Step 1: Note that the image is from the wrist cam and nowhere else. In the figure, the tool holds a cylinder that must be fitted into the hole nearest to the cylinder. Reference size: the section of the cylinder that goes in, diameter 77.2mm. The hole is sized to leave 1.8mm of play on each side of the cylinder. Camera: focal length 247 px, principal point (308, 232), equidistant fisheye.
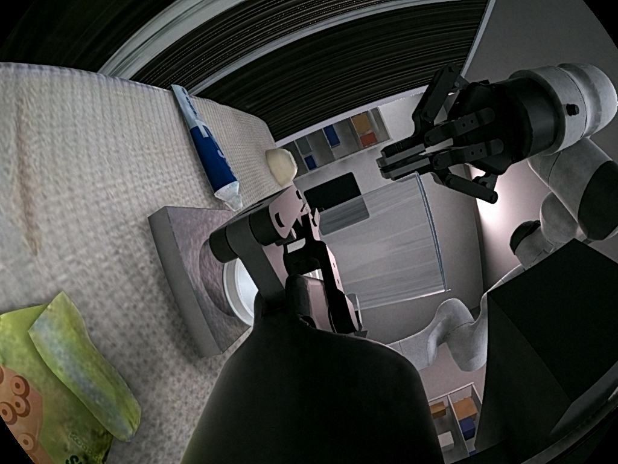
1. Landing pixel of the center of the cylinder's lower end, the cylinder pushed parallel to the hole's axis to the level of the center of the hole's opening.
(228, 292)
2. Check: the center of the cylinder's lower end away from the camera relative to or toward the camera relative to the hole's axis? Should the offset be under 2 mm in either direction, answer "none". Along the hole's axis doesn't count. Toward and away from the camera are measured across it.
Toward
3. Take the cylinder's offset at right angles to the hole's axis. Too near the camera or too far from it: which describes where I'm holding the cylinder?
Too near the camera.
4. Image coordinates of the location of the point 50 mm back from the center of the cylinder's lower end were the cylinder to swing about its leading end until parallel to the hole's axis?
(306, 265)
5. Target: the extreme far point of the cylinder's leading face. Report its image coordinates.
(279, 274)
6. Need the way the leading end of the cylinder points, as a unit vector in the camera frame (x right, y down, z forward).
[-0.85, 0.28, 0.45]
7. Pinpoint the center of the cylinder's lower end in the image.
(255, 283)
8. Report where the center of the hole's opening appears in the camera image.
(227, 276)
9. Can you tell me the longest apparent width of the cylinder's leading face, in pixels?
87 px
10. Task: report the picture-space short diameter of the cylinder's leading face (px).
58 px
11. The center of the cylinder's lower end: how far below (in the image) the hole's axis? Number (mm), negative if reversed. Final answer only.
+15.5
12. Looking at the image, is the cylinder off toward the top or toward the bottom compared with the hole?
It's off toward the bottom of the image.
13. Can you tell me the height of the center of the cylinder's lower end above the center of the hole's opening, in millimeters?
29.8 mm
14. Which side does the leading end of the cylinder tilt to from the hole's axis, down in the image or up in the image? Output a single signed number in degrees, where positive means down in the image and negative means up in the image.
-4
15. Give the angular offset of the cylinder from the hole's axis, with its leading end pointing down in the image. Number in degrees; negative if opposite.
-4
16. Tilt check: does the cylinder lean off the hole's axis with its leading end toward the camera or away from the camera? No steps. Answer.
Away
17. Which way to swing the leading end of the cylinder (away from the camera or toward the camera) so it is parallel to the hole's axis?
Toward
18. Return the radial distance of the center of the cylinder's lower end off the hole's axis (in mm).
17.2 mm
